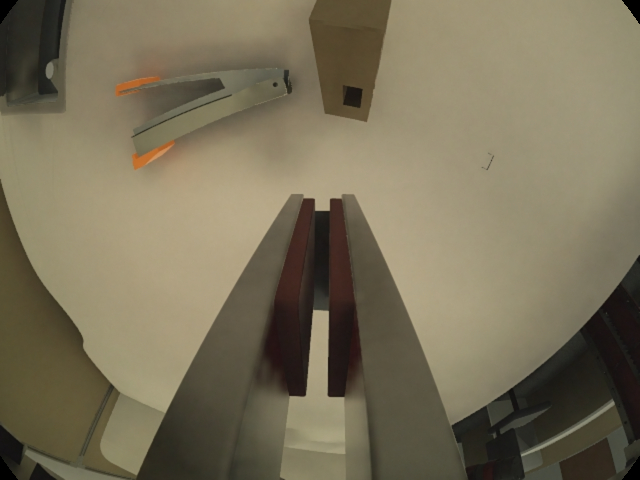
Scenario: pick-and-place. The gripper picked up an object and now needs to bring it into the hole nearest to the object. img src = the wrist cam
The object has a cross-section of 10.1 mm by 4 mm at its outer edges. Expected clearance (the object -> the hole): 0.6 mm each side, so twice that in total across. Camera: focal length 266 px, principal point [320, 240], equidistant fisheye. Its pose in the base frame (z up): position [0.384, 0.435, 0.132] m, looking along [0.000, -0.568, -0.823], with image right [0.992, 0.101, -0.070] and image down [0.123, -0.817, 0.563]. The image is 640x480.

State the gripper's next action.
Swing the object's tail end 13° left, pivoting on its leading end. Twist it 4° clockwise, as seen from its tail end. Move the object 5 mm closer to the camera. Then guide it straight in.
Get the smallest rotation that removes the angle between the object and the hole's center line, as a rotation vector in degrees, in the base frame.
[-1, -7, -11]
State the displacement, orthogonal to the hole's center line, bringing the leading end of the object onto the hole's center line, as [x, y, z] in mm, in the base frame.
[-0.1, 2.5, 4.0]
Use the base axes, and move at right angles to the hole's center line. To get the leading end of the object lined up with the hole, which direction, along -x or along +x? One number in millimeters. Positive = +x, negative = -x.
0
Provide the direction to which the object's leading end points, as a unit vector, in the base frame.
[-0.11, 0.85, -0.51]
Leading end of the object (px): [324, 211]
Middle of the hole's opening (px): [352, 97]
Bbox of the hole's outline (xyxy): [342, 85, 362, 108]
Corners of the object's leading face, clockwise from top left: [314, 210], [329, 210], [334, 212], [320, 212]
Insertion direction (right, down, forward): [0.23, -0.97, -0.04]
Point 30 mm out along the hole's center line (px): [327, 199]
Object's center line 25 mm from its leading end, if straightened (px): [303, 299]
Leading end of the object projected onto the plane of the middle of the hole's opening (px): [350, 104]
